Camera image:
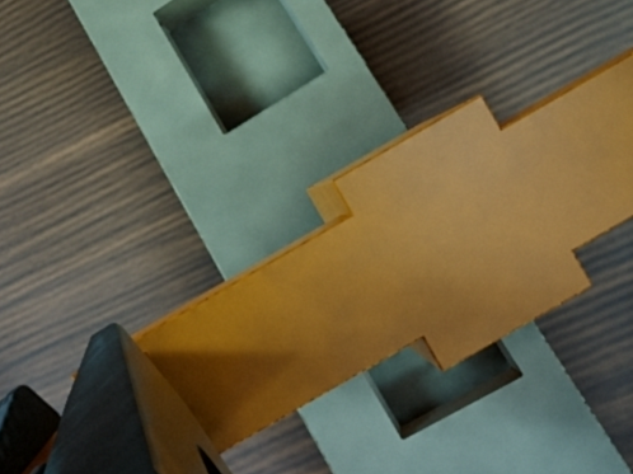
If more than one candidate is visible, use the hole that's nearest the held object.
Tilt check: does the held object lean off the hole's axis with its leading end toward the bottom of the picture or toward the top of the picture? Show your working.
Leading end at (402, 228)
50 mm back along its center line: (527, 237)
If it were straight, that would be at (418, 193)
The difference has a component of 45.4 px toward the bottom of the picture
At about 10.02 px/mm, that's 45.4 / 10.02 = 4.5 mm
Its tail end leans asin(4.5 / 50) = 5° that way, so its leading end points toward the top of the picture
=> up
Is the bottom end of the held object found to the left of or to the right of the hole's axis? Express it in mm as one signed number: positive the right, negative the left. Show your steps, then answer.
Leading end at (402, 228), hole at (415, 332)
Gap along the axis ≈ 5.1 mm
Pushed straight in, it lands at (402, 230)
Its miss has a component of 11.2 px to the left
Scale that way ≈ 5.89 px/mm
Offset = 11.2 / 5.89 = 1.9 mm
=> -1.9
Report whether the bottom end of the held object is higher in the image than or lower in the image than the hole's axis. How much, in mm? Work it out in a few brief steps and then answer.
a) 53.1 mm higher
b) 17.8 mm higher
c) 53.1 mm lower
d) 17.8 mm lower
Leading end at (402, 228), hole at (415, 332)
Gap along the axis ≈ 5.1 mm
Pushed straight in, it lands at (402, 230)
Its miss has a component of 101.8 px toward the top of the picture
Scale that way ≈ 5.73 px/mm
Offset = 101.8 / 5.73 = 17.8 mm
=> b
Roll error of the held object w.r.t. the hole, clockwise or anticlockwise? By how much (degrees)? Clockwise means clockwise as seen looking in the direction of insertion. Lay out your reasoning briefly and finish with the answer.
Across its leading end, its midline runs from (361, 157) to (444, 300)
Matched to the hole, that would run from (360, 157) to (445, 299)
So it's rolled about 1° clockwise
=> clockwise, 1°
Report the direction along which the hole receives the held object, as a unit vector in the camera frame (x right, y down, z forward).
[0.21, 0.10, 0.97]
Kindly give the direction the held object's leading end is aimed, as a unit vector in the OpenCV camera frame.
[0.01, 0.01, 1.00]
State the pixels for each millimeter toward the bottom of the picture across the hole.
5.8
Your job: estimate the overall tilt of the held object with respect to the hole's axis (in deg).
13°
